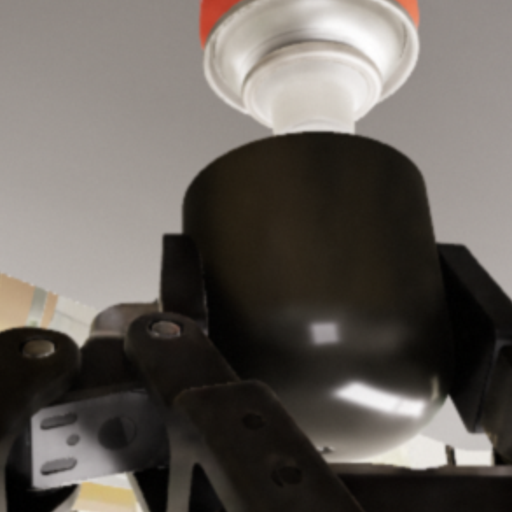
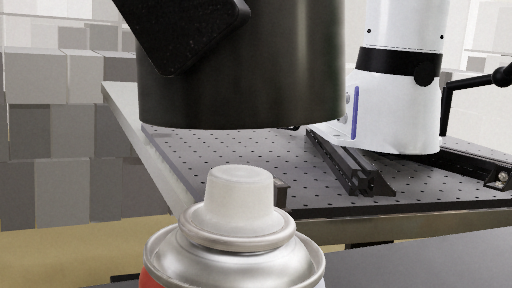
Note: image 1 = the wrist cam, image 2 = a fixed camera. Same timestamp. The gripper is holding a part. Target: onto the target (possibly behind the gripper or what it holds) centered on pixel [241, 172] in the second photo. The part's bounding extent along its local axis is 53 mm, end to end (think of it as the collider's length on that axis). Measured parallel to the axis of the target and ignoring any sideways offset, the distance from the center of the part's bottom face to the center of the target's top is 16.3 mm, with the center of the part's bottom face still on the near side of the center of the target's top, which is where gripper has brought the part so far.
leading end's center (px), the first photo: (302, 208)
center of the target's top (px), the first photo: (314, 143)
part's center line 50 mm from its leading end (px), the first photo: (322, 433)
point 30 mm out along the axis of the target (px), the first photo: (322, 265)
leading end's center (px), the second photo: (242, 114)
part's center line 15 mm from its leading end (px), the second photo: (241, 55)
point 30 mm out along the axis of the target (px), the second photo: (249, 60)
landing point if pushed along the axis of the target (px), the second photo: (238, 175)
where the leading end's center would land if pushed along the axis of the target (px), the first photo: (298, 144)
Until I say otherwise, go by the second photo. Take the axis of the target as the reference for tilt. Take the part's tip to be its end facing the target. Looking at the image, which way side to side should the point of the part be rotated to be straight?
Left
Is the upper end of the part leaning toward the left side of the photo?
Yes
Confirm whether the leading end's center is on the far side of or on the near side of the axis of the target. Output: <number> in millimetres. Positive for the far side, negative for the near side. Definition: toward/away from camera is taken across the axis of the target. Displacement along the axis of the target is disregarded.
-3
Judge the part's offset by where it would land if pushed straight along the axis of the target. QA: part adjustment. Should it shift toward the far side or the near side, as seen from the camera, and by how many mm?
Far side, 3 mm
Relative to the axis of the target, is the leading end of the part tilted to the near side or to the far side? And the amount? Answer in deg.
near side, 3°
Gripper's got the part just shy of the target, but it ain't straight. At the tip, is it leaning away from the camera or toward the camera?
Toward
